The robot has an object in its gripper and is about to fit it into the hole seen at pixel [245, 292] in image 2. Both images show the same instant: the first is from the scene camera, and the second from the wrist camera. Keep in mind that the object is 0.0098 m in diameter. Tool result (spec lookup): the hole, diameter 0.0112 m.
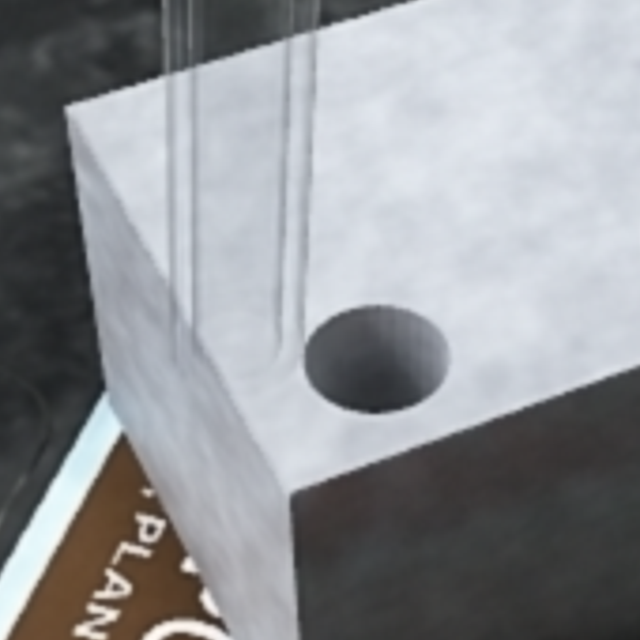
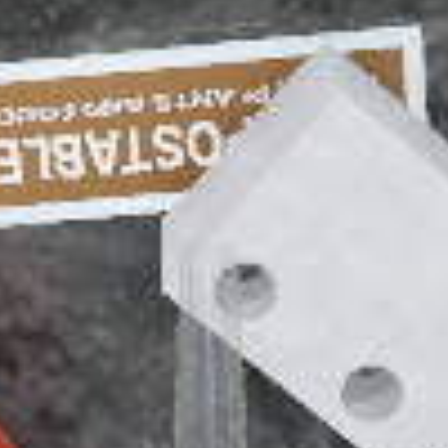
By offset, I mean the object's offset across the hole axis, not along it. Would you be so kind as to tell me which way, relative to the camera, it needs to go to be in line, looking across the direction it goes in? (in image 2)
Away from the camera

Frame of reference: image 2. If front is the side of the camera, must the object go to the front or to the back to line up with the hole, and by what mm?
To the back, 9 mm.

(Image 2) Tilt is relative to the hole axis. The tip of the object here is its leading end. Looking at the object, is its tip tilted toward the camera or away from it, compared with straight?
toward

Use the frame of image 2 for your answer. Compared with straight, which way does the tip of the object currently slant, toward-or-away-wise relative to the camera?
Toward the camera

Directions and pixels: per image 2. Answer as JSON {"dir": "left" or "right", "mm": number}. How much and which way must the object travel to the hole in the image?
{"dir": "right", "mm": 6}

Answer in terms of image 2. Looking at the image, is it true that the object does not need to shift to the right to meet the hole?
No

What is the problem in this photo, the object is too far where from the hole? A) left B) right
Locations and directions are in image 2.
A
